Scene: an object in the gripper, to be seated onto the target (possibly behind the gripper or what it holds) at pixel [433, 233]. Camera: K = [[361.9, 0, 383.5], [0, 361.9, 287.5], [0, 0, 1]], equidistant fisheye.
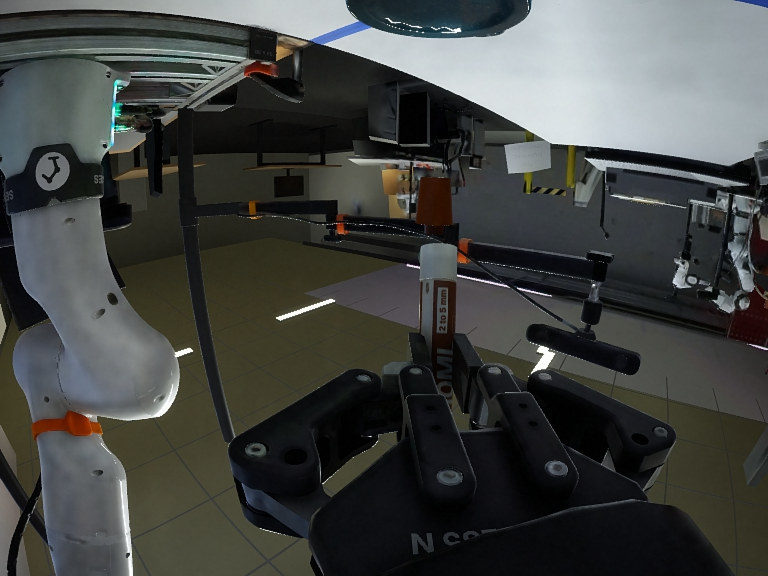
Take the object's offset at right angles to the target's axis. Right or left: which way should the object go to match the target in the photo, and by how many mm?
Left, 2.7 mm

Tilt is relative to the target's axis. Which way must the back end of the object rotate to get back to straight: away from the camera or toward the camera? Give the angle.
Away from the camera, 24.5°

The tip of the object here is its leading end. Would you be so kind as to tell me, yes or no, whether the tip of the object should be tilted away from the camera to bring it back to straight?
No
